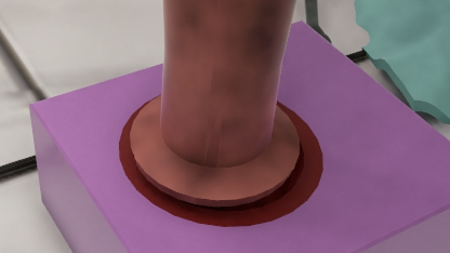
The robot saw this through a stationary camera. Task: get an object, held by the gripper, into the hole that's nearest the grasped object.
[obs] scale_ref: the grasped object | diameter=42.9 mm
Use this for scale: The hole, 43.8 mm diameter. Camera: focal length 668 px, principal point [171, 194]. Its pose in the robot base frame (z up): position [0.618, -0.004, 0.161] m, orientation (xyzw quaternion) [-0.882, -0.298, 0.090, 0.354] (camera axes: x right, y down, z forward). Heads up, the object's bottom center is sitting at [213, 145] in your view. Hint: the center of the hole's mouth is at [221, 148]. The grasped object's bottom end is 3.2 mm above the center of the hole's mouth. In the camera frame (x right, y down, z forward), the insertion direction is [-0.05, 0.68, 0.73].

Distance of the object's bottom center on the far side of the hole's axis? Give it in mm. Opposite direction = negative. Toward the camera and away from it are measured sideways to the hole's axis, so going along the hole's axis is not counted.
-3
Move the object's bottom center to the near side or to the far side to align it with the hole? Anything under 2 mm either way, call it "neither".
Far side
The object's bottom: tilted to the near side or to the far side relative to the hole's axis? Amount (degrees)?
0 degrees
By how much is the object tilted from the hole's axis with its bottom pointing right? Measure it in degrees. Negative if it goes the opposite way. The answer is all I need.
1
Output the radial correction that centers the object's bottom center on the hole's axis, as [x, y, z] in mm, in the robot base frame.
[0.4, 3.3, 0.0]
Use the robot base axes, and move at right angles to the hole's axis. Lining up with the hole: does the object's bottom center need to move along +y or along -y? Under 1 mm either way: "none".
+y
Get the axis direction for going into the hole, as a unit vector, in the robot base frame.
[0.00, 0.00, -1.00]
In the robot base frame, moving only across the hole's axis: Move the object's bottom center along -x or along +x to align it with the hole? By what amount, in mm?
0 mm
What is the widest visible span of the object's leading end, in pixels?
166 px
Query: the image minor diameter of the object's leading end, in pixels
113 px
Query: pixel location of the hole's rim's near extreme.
[212, 210]
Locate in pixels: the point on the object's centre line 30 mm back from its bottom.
[223, 48]
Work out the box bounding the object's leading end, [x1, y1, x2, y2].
[131, 93, 296, 207]
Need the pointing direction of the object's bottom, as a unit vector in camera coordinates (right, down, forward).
[-0.03, 0.67, 0.74]
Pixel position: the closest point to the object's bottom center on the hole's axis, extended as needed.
[222, 139]
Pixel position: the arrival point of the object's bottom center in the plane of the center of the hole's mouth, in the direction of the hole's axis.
[212, 154]
